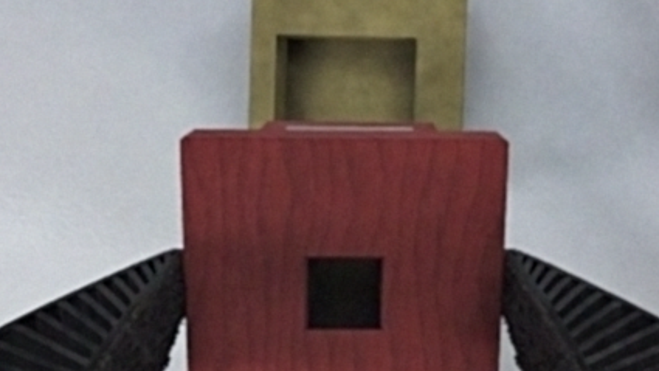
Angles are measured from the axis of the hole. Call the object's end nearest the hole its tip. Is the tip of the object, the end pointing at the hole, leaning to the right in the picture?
No
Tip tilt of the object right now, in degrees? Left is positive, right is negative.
+7°
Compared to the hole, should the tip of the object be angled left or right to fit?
Right.
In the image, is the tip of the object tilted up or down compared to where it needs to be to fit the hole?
up
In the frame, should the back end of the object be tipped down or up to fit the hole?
up
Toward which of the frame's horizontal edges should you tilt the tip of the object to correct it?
Toward the bottom edge
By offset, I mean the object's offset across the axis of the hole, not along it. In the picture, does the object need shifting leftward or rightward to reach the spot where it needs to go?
It needs shifting leftward.
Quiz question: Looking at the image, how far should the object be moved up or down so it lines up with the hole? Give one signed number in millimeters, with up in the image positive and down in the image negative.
+30 mm
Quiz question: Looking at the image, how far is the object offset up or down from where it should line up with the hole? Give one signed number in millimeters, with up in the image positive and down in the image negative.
-30 mm
